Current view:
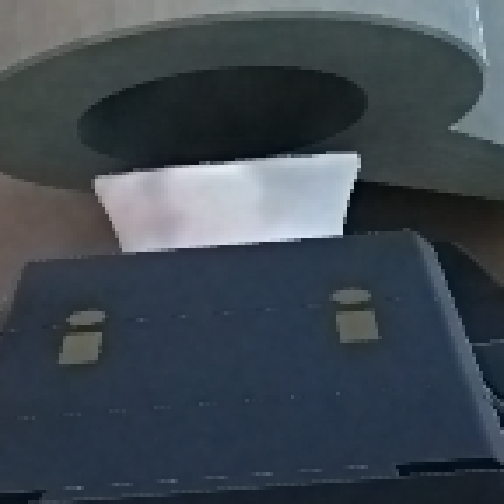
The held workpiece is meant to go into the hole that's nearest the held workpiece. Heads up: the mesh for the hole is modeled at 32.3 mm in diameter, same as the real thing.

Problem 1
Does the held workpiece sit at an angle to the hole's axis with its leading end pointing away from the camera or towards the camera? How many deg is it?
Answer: towards, 15.3 degrees
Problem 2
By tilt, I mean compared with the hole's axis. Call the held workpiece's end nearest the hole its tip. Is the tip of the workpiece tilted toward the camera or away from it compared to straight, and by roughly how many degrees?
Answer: Toward the camera, 15.3°
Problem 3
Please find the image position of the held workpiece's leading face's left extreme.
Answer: (93, 177)
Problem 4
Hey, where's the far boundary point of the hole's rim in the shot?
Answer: (225, 162)
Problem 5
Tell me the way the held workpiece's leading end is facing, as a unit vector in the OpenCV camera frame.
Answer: [-0.09, -0.99, 0.09]
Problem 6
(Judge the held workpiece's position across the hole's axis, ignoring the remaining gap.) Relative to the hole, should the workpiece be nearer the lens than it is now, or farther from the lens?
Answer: Nearer
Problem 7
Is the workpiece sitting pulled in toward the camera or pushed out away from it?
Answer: Pushed out away from the camera, 2.5 mm.
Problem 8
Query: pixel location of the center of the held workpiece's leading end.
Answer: (225, 165)
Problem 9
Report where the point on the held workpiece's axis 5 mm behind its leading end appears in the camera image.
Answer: (229, 210)
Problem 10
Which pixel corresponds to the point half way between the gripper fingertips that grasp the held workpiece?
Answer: (245, 372)
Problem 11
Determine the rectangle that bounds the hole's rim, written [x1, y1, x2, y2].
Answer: [76, 66, 368, 164]
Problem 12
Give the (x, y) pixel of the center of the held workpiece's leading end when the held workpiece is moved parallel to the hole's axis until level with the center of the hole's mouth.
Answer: (220, 126)
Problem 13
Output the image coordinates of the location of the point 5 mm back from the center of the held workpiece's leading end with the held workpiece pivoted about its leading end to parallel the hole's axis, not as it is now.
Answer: (229, 208)
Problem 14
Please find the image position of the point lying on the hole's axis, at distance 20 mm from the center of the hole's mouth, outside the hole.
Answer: (240, 297)
